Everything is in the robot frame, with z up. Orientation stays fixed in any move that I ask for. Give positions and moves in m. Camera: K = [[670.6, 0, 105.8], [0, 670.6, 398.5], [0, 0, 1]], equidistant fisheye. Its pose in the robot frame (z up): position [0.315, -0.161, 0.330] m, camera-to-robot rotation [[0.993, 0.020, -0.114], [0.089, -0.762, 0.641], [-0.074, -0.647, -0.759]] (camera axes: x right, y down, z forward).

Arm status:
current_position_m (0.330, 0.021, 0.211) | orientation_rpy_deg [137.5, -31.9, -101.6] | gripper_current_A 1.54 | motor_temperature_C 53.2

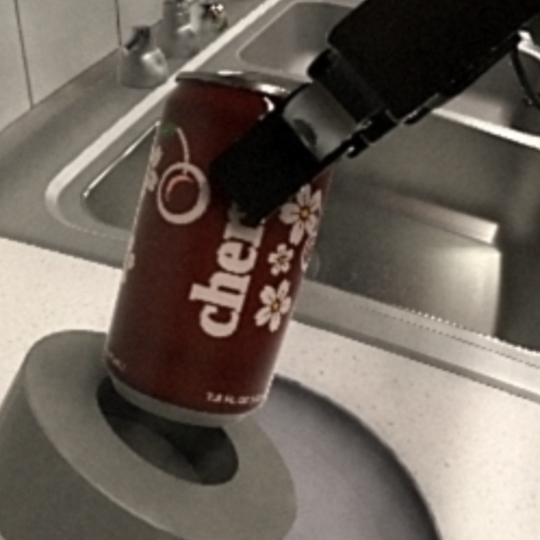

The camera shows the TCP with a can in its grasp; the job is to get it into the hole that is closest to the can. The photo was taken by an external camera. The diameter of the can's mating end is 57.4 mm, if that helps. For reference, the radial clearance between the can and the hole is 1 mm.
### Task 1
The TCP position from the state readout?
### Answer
(0.330, 0.021, 0.211)
